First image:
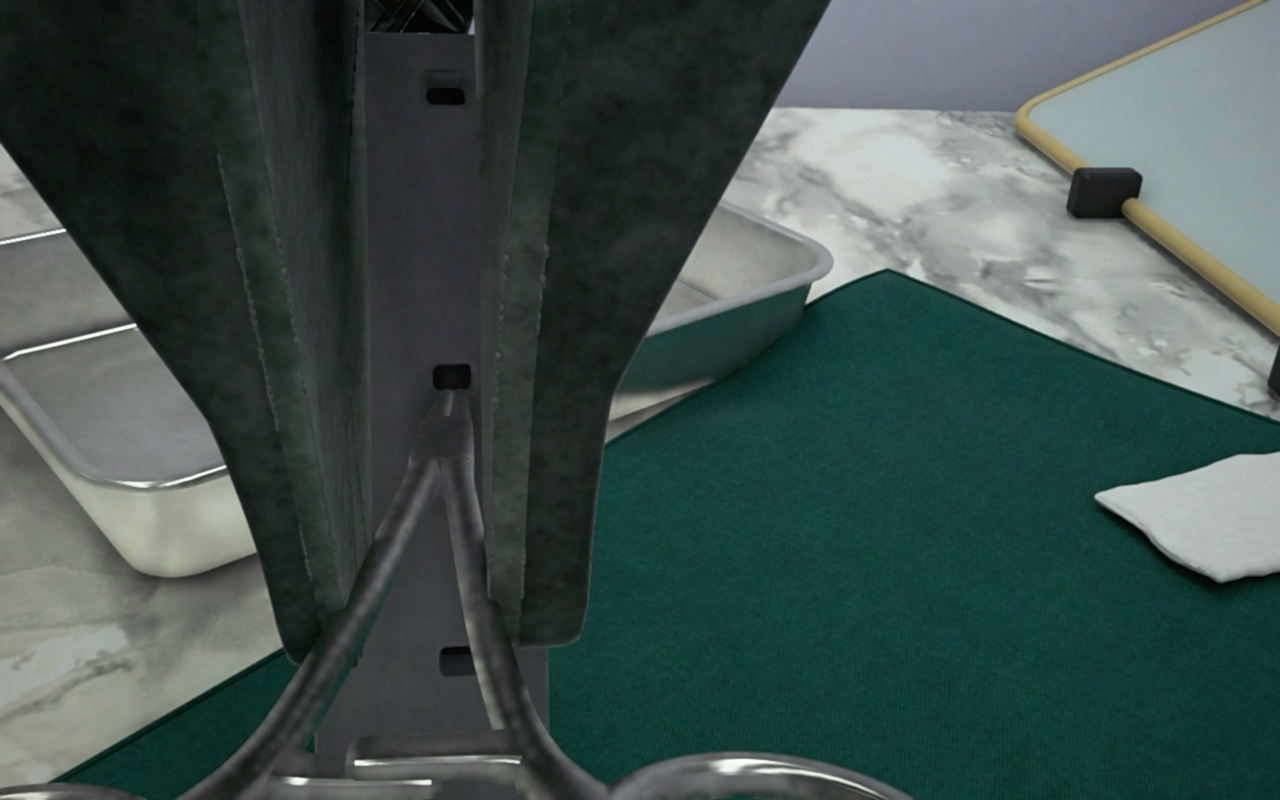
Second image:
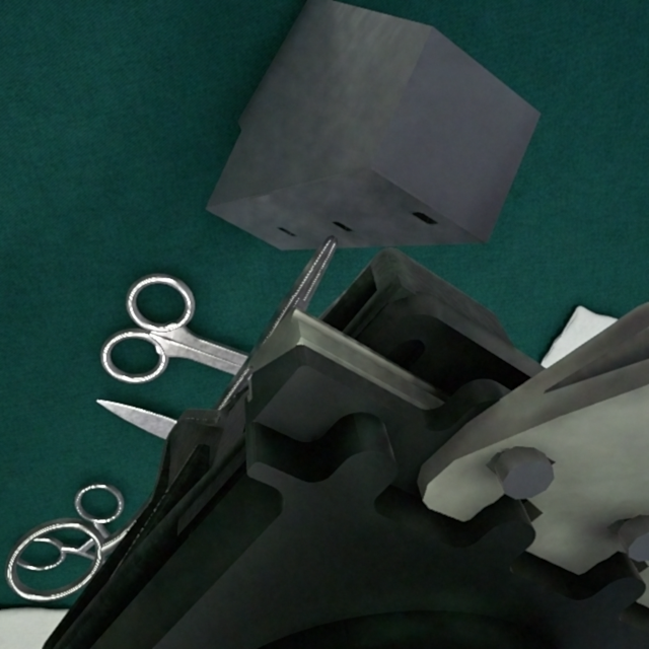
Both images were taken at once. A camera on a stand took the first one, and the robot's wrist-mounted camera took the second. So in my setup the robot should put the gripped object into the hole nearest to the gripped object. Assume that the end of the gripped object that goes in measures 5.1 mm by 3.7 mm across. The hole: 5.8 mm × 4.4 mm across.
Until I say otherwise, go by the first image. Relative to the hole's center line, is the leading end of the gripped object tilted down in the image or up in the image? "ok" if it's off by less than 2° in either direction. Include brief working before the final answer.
Leading end at (453, 395)
50 mm back along its center line: (433, 511)
If it were straight, that would be at (460, 426)
The difference has a component of 86.2 px down in the image
At about 9.85 px/mm, that's 86.2 / 9.85 = 8.8 mm
Its back end leans asin(8.8 / 50) = 10° that way, so its leading end points up in the image
Final answer: Up
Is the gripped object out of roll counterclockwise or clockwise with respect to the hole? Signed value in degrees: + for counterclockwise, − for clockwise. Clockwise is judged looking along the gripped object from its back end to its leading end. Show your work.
Across its leading end, its midline runs from (441, 395) to (465, 395)
Matched to the hole, that would run from (441, 395) to (465, 395)
So it's rolled about 0°
Final answer: 0
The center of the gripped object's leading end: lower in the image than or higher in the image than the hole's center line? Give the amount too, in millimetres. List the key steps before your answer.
Leading end at (453, 395), hole at (452, 379)
Gap along the axis ≈ 3.1 mm
Pushed straight in, it lands at (453, 394)
Its miss has a component of 15.2 px down in the image
Scale that way ≈ 7.09 px/mm
Offset = 15.2 / 7.09 = 2.1 mm
Final answer: 2.1 mm lower
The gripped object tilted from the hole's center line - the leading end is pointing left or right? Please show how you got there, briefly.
Leading end at (453, 395)
50 mm back along its center line: (433, 511)
If it were straight, that would be at (460, 426)
The difference has a component of 27.9 px left
At about 10.02 px/mm, that's 27.9 / 10.02 = 2.8 mm
Its back end leans asin(2.8 / 50) = 3° that way, so its leading end points right
Final answer: Right
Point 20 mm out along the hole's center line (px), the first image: (455, 386)
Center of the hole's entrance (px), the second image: (342, 226)
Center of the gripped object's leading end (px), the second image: (334, 236)
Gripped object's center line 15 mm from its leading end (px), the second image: (307, 282)
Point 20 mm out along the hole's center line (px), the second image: (313, 291)
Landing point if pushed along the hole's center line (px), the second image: (338, 226)
